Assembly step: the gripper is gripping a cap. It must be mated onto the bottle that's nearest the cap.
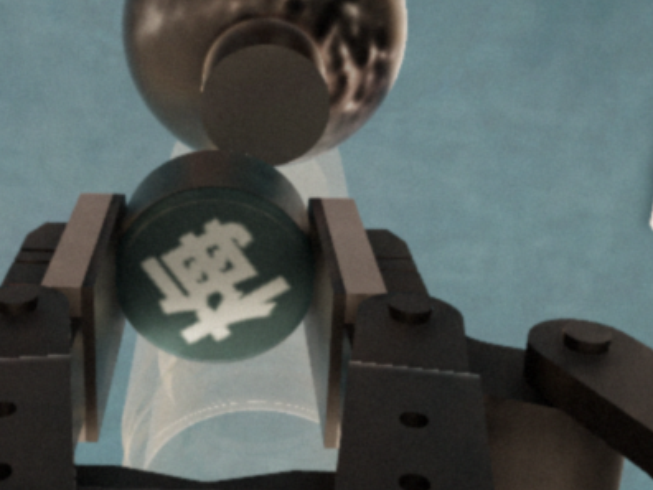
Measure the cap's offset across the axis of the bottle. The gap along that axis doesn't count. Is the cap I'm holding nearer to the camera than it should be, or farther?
It's farther than it should be.
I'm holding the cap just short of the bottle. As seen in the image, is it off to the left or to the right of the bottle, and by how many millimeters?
To the left, 7.9 mm
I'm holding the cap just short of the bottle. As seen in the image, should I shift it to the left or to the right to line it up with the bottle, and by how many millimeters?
To the right, 7.9 mm
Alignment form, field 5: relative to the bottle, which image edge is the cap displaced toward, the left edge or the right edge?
Left edge
